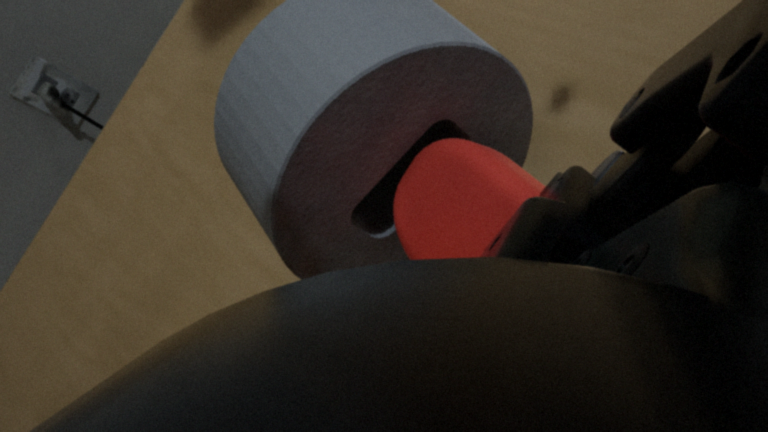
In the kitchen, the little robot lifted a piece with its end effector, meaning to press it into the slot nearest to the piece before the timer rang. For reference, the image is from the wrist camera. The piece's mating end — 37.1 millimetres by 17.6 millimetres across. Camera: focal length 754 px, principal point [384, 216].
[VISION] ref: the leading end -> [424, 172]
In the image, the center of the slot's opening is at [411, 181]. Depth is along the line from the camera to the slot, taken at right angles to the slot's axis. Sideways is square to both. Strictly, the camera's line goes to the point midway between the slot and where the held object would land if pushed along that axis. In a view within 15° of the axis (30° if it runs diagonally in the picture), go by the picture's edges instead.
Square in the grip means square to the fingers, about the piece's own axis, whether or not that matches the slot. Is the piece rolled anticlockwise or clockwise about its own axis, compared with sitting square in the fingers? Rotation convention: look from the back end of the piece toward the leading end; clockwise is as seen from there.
Anticlockwise
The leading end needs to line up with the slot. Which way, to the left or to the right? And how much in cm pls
Left, 0.40 cm
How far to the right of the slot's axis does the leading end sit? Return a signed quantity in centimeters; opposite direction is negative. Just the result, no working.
0.40
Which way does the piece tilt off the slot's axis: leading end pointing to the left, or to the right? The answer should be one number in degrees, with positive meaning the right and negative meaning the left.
-0.3
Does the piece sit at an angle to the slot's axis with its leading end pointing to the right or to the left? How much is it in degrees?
Left, 0.3 degrees
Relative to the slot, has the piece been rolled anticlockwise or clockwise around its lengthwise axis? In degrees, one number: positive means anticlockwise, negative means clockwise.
16.2
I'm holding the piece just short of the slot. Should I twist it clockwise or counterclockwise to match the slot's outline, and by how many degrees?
Clockwise, 16.2 degrees.
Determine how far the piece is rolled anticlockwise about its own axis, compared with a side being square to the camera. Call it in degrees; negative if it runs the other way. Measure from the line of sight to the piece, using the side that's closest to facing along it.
21.4
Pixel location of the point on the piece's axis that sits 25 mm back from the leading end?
[476, 228]
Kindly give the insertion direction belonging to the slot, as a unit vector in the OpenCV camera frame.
[-0.48, -0.59, 0.64]
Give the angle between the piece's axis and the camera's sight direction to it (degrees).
50.0 degrees
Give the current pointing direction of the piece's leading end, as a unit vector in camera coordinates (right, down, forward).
[-0.49, -0.59, 0.64]
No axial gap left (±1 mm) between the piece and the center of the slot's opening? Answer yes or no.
Yes
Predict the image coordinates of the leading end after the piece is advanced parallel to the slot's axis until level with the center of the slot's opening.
[423, 171]
